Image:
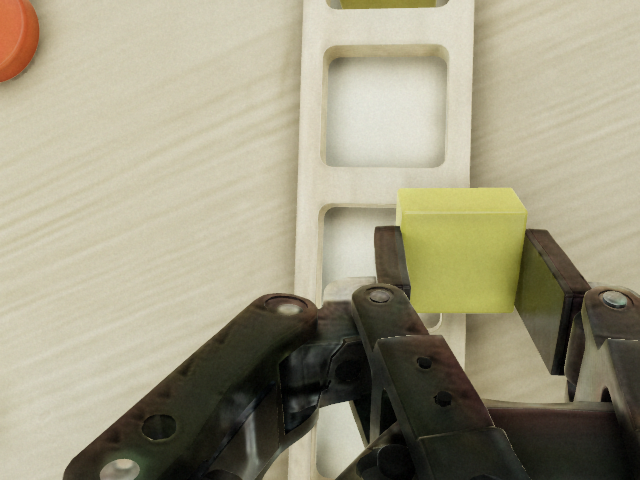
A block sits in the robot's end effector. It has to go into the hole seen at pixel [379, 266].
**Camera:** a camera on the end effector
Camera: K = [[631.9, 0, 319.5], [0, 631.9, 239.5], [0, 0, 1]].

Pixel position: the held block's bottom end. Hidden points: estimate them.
[450, 237]
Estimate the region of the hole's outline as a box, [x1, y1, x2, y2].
[314, 202, 445, 333]
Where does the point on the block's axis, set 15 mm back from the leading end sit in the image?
[459, 262]
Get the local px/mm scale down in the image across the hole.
3.2
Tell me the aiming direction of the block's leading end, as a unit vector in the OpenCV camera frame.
[0.03, -0.44, 0.90]
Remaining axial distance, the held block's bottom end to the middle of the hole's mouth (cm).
Unclear from nearly end-on: roughly 0.60 to 2.60 cm. A look from the side would settle it.
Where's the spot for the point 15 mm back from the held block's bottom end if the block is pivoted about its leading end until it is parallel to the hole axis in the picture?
[454, 234]
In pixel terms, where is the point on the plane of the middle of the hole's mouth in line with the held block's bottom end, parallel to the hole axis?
[447, 239]
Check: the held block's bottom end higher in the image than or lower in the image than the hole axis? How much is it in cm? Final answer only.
higher, 0.85 cm
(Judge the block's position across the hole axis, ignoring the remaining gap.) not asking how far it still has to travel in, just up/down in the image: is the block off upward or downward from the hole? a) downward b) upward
b
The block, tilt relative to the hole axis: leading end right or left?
left
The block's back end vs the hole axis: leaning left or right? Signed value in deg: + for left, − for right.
-6
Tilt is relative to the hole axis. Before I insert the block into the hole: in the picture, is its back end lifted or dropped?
Dropped
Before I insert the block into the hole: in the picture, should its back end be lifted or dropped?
Lifted
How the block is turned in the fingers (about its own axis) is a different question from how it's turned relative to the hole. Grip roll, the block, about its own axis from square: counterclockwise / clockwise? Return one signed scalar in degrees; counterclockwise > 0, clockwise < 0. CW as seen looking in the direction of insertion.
1
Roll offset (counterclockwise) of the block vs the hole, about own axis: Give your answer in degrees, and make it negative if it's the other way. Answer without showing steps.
1
